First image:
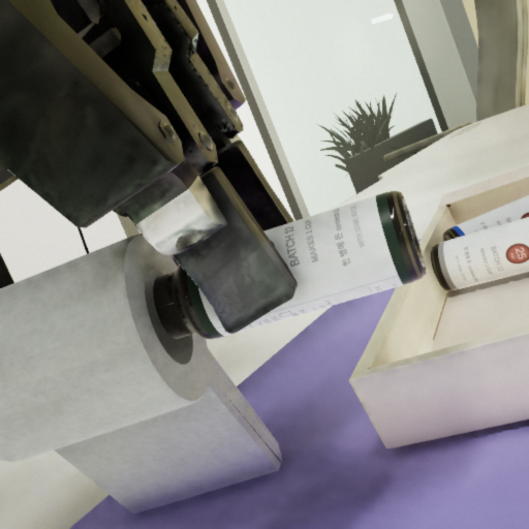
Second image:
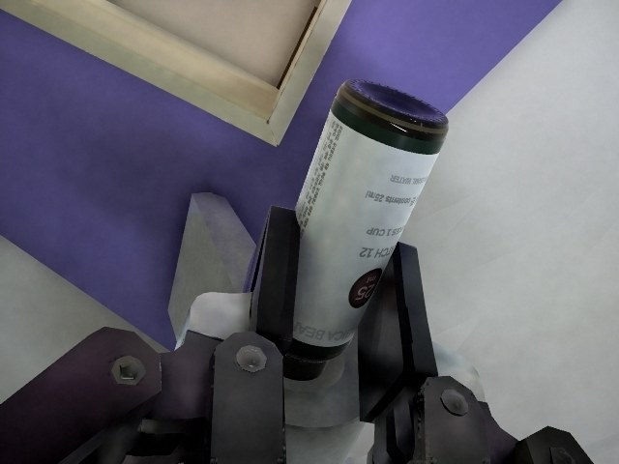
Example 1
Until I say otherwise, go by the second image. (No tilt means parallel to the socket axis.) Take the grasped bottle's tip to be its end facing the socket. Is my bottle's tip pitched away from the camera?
No.
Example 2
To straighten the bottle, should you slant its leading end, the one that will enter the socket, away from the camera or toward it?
away
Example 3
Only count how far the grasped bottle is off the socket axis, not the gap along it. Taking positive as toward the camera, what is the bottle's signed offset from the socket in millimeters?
+3 mm
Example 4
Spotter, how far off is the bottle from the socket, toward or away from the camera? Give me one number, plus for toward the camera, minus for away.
+3 mm
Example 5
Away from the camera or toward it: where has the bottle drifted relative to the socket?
Toward it
